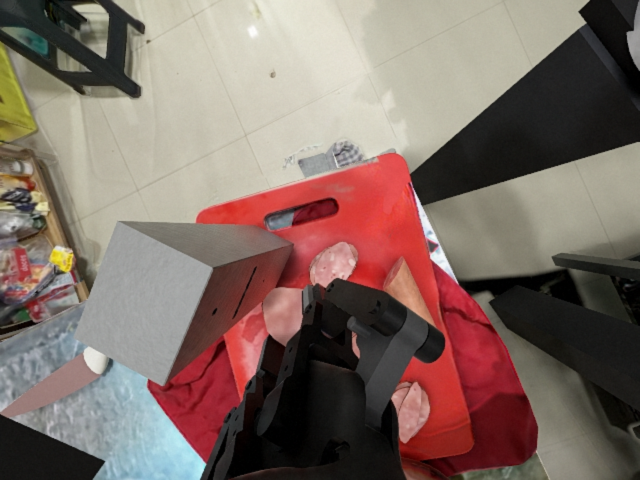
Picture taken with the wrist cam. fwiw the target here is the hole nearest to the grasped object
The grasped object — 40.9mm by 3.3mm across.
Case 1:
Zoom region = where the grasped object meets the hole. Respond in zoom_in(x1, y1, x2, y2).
zoom_in(210, 250, 320, 360)
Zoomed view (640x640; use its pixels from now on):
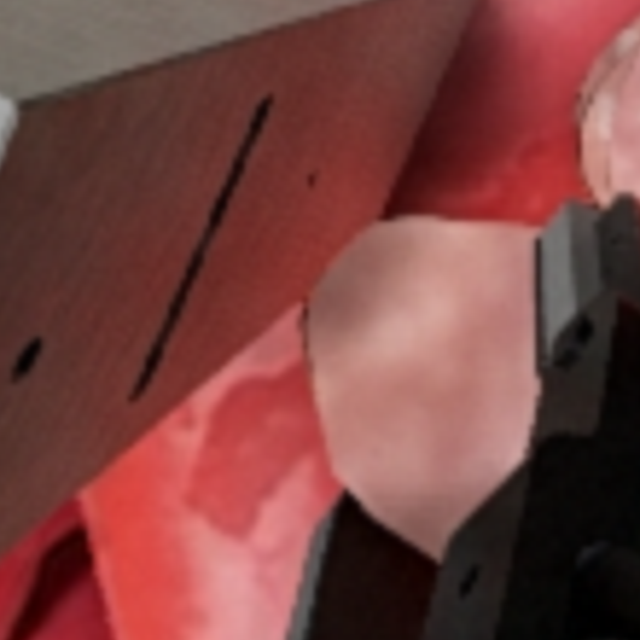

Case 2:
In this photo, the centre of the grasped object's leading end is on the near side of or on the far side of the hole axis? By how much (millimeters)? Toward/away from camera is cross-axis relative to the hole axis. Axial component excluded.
Hard to tell from this view: somewhere between 5.0 mm to the near side and 8.0 mm to the far side. A closer look or another angle would help.

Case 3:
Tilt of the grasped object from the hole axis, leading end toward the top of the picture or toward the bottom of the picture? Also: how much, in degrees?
Up, 10 degrees

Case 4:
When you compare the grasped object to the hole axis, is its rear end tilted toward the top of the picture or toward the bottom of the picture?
Down

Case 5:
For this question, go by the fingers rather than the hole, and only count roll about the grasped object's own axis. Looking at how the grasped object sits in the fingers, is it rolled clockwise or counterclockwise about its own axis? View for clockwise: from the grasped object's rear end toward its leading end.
Clockwise

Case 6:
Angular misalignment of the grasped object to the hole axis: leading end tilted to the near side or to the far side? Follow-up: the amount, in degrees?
Far side, 1 degree

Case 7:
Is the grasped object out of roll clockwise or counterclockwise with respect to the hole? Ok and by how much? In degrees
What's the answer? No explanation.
Clockwise, 18 degrees

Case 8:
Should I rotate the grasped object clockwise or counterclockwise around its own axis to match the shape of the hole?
Counterclockwise
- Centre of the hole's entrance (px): [201, 249]
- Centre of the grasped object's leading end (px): [328, 265]
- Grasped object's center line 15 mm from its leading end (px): [422, 336]
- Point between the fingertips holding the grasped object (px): [510, 423]
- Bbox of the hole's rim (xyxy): [131, 95, 270, 400]
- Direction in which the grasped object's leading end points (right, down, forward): [-0.82, -0.56, 0.15]
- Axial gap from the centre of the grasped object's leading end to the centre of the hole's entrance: 15.1 mm
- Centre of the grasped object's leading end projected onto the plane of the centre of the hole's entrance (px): [222, 213]
